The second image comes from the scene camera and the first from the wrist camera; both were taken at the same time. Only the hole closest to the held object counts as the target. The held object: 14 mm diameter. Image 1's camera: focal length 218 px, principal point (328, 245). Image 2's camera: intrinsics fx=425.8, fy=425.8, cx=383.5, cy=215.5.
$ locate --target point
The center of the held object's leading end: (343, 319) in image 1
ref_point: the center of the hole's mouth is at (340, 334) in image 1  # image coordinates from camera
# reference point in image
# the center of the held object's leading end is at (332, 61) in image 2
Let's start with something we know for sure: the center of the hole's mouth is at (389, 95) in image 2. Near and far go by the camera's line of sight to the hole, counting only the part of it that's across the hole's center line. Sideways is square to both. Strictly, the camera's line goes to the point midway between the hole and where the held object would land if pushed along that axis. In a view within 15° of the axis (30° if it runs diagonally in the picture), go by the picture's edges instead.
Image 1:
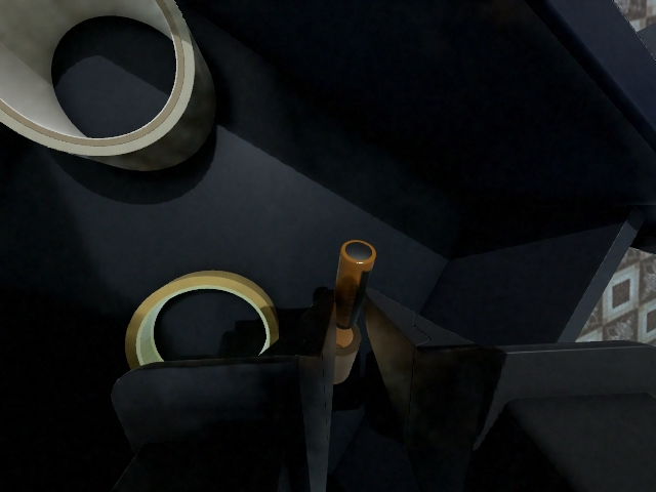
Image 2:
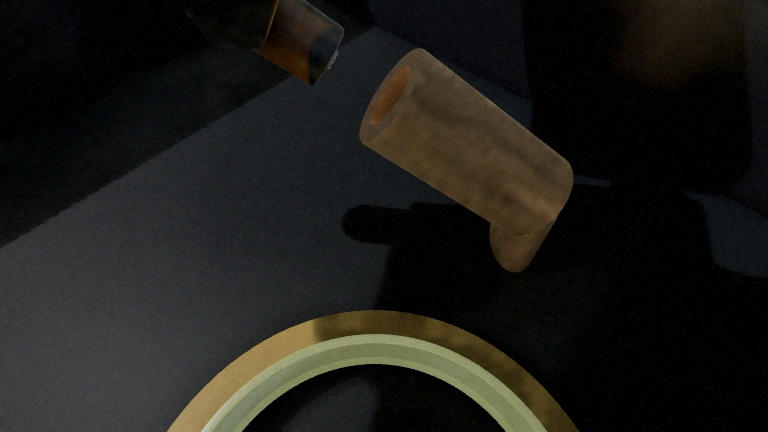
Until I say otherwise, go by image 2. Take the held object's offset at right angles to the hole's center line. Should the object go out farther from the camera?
No
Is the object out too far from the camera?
Yes
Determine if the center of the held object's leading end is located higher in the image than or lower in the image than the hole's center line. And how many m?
0.001 m lower
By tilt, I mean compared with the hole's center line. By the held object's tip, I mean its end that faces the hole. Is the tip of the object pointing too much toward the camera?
Yes
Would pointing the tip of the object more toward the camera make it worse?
Yes
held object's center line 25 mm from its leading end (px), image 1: (349, 290)
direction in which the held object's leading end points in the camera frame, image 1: [-0.07, 0.76, 0.65]
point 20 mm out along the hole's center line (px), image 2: (313, 43)
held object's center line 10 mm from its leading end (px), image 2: (291, 34)
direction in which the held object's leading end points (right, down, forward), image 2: [0.82, 0.44, 0.36]
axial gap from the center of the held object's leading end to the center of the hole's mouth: 0.014 m
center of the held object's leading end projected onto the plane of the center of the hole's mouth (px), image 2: (385, 97)
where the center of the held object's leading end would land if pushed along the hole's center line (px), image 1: (340, 331)
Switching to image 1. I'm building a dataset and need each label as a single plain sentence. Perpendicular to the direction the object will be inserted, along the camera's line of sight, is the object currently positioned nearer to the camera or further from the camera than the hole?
It is positioned further from the camera.
